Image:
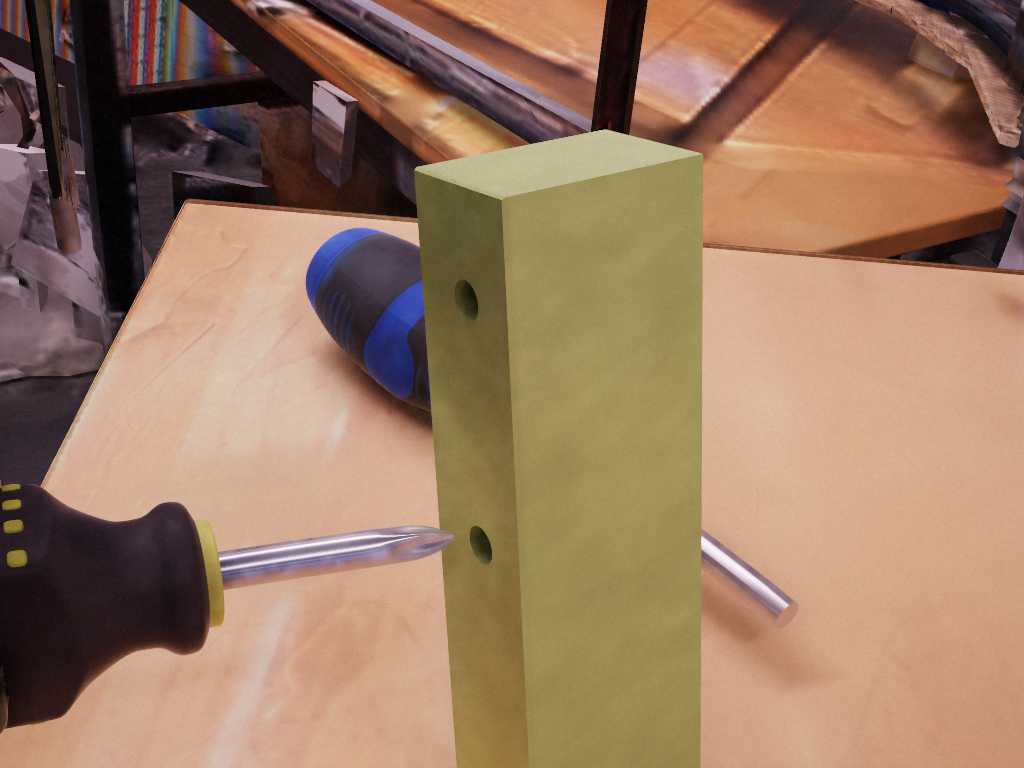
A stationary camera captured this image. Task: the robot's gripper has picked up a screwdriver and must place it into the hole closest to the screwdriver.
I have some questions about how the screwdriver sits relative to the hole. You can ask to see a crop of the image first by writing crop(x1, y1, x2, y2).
crop(310, 410, 590, 690)
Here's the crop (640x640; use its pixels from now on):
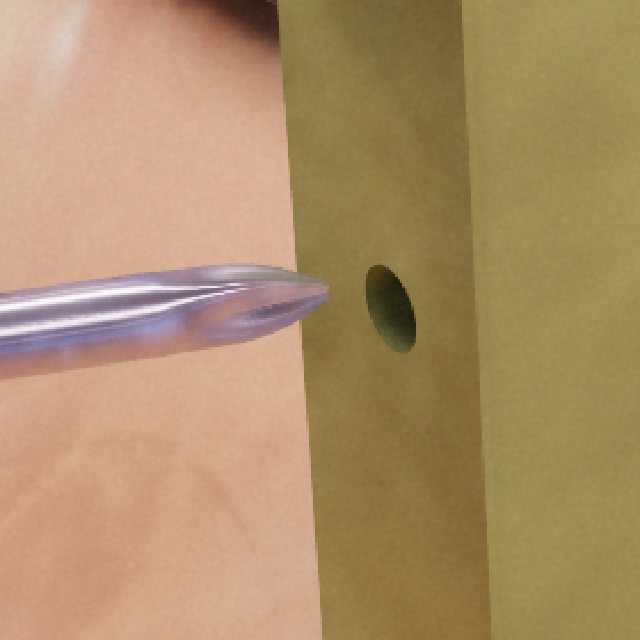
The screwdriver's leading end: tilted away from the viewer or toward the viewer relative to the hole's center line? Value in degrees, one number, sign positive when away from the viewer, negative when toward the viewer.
-11
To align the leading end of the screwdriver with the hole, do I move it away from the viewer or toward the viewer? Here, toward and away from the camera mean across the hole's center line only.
Away
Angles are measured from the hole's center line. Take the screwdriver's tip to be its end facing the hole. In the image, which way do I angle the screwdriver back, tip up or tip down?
Tip up
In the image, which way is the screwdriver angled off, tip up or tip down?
Tip down
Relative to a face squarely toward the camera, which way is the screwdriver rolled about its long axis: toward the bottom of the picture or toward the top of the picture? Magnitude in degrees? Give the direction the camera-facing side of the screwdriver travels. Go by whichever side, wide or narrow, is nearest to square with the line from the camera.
24° down
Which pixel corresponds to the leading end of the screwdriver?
[326, 290]
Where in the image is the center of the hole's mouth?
[390, 309]
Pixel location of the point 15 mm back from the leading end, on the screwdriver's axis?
[123, 319]
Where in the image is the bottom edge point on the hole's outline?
[406, 353]
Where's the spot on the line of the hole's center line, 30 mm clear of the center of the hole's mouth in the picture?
[27, 440]
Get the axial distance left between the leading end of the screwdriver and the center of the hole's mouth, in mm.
6.1
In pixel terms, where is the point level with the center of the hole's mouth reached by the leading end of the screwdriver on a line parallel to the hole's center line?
[397, 264]
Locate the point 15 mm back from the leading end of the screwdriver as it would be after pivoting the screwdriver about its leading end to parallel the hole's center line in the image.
[144, 354]
